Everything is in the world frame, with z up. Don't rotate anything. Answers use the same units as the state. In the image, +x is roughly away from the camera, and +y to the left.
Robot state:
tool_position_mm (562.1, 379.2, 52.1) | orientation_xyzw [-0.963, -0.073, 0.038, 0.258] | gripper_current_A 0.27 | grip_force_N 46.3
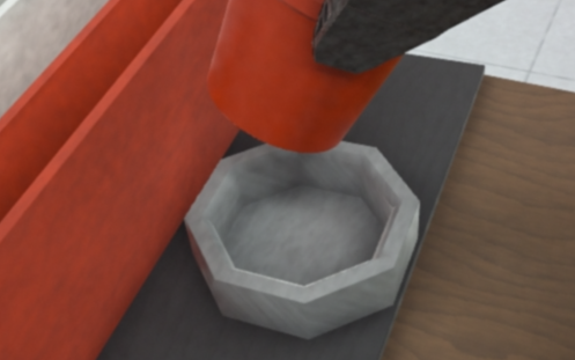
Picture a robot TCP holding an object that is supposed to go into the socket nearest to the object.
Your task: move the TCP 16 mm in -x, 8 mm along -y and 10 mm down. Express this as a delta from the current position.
(-16.0, -8.0, -10.0)
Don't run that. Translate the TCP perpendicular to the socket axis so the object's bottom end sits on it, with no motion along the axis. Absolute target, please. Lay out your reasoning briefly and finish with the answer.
Now at (562.1, 379.2, 52.1)
Move by (0.7, -3.0, 0.0)
x: 562.1 + 0.7 = 562.8
y: 379.2 - 3.0 = 376.2
z: 52.1 + 0.0 = 52.1
Final answer: (562.8, 376.2, 52.1)
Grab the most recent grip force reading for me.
46.3 N
